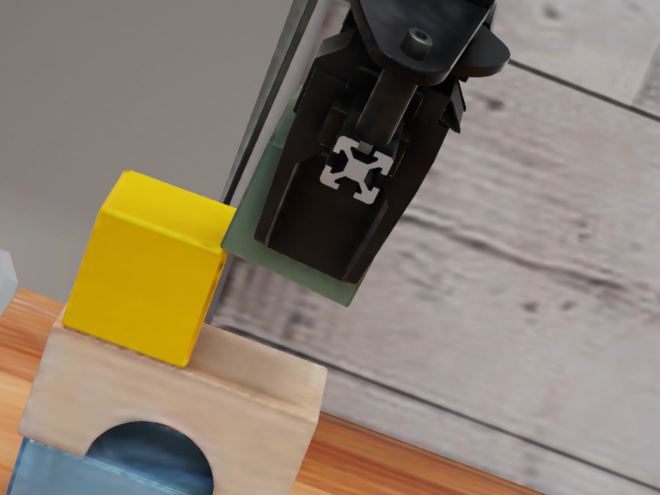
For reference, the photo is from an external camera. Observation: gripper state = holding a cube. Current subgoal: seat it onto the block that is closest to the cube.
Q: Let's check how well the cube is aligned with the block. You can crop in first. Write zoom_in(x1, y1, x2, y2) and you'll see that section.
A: zoom_in(80, 110, 420, 450)
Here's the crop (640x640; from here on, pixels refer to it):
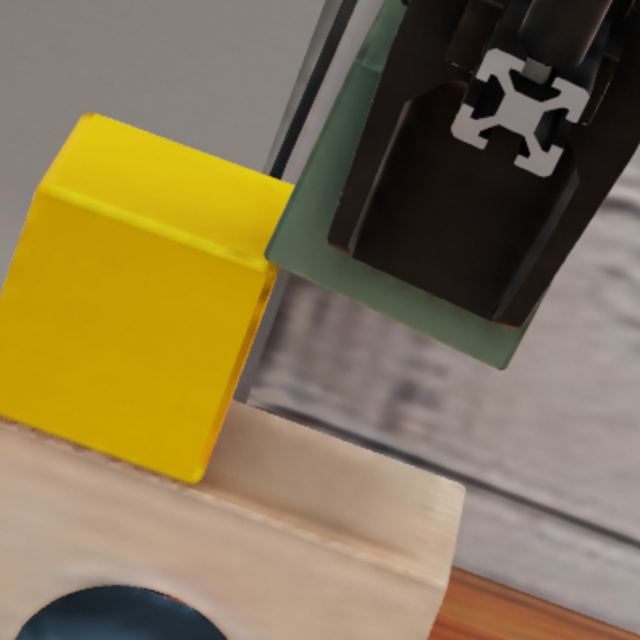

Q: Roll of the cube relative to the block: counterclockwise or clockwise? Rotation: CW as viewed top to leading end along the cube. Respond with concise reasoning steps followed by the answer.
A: Across its leading end, its midline runs from (291, 199) to (526, 310)
Matched to the block, that would run from (290, 201) to (527, 308)
So it's rolled about 2° clockwise
Final answer: Clockwise

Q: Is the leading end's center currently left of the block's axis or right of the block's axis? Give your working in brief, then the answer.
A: Leading end at (409, 255), block at (336, 486)
Gap along the axis ≈ 31.4 mm
Pushed straight on, it lands at (318, 488)
Its miss has a component of 16.8 px left
Scale that way ≈ 8.42 px/mm
Offset = 16.8 / 8.42 = 2.0 mm
Final answer: Left

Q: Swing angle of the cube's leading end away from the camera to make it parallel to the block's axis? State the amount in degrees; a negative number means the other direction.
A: -13

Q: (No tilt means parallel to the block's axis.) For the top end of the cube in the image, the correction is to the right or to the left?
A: left

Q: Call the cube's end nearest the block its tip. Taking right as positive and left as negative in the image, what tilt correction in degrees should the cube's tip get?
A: 4°

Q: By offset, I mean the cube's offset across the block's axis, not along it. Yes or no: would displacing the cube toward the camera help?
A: No

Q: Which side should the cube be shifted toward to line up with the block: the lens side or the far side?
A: the far side

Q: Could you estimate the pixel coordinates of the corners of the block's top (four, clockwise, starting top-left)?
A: (231, 394), (469, 484), (450, 584), (192, 488)

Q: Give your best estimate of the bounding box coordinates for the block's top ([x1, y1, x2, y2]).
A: [192, 394, 469, 584]

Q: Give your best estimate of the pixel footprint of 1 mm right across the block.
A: 8.4

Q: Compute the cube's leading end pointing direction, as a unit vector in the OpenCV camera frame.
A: [-0.39, 0.76, 0.53]

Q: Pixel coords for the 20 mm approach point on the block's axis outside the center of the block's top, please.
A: (394, 340)
